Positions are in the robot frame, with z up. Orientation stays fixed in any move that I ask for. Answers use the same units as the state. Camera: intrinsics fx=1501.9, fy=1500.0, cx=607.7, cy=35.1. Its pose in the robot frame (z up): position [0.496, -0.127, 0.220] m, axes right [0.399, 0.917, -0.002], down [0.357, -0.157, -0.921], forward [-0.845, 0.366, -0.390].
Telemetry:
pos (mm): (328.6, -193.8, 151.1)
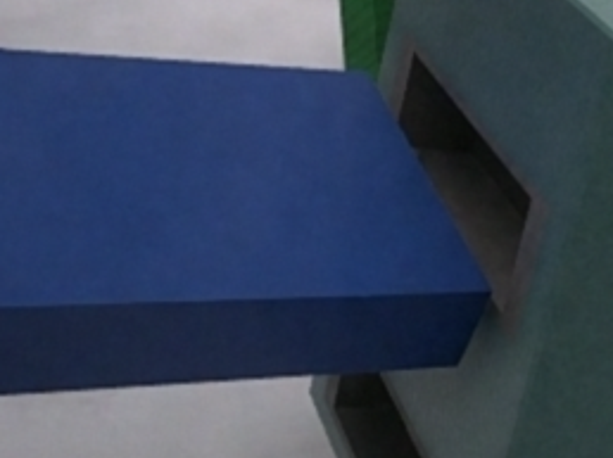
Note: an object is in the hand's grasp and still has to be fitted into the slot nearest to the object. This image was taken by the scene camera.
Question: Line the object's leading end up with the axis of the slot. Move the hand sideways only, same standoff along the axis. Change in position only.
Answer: (-0.5, 1.7, 6.2)
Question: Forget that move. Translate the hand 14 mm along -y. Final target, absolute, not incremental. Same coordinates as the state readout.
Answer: (328.6, -207.8, 151.1)
